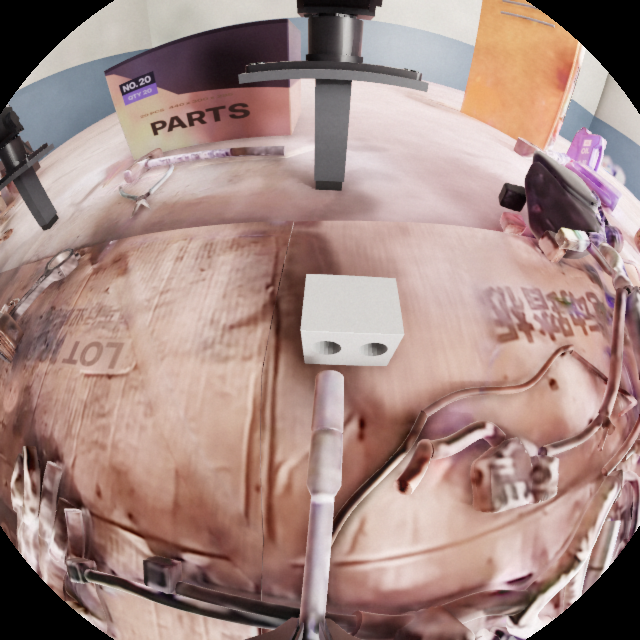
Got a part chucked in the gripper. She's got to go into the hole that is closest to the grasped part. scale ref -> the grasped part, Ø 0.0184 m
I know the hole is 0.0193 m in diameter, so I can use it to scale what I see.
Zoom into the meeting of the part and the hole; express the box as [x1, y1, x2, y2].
[260, 320, 430, 490]
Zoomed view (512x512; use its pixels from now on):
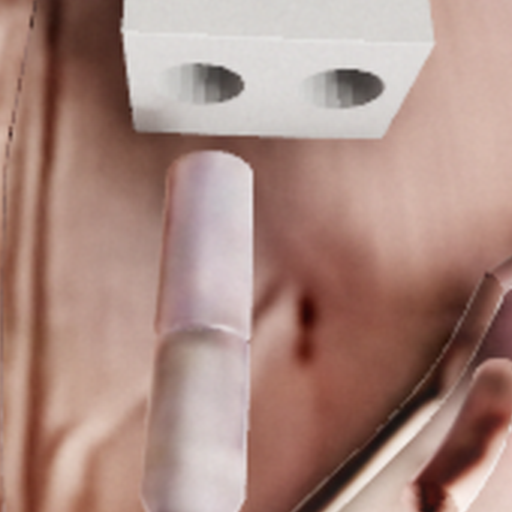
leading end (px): (210, 172)
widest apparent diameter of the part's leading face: 85 px
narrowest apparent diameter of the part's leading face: 45 px
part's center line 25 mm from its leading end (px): (204, 277)
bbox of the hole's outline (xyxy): [154, 63, 245, 104]
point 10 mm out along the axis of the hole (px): (197, 127)
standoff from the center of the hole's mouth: 16.0 mm
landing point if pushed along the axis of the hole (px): (212, 105)
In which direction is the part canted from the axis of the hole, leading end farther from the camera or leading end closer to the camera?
farther
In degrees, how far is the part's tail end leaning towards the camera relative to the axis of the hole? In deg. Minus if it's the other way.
11
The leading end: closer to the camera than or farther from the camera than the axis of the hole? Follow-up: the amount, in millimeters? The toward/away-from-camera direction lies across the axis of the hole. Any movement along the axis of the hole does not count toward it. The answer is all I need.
10.1 mm farther
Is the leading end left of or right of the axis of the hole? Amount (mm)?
3.0 mm right
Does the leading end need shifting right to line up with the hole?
no
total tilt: 11°
